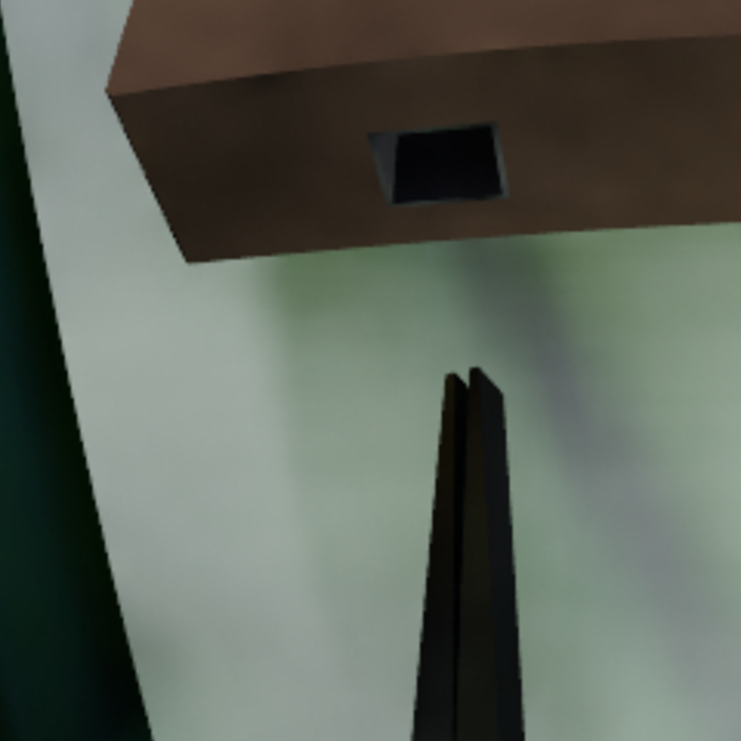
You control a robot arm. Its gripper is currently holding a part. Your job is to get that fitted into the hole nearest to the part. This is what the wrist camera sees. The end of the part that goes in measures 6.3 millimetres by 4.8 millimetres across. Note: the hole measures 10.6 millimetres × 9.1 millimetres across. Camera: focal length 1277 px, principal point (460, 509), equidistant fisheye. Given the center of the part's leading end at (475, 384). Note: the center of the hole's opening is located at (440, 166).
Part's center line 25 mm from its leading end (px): (469, 698)
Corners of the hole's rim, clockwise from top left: (374, 136), (491, 126), (502, 195), (392, 204)
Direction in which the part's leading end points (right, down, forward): [0.02, -0.91, 0.41]
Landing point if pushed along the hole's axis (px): (478, 138)
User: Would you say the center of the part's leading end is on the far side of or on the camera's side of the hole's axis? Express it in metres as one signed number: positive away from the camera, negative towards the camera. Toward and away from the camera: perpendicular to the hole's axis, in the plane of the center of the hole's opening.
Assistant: -0.0038
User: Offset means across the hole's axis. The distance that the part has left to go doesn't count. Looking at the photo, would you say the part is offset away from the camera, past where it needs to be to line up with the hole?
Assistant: No
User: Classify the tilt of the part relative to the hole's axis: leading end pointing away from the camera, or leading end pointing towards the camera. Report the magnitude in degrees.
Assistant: Towards, 5 degrees
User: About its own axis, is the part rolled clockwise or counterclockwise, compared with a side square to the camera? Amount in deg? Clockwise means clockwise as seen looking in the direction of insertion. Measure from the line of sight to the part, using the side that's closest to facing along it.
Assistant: Counterclockwise, 25 degrees
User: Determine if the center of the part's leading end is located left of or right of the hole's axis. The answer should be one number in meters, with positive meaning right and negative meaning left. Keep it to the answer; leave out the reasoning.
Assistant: 0.0035
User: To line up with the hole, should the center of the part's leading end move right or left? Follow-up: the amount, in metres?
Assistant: Left, 0.0035 m
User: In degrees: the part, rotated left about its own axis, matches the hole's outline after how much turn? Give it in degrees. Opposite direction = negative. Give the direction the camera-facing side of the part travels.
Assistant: -17
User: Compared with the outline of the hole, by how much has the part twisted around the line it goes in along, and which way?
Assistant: Anticlockwise, 17°.
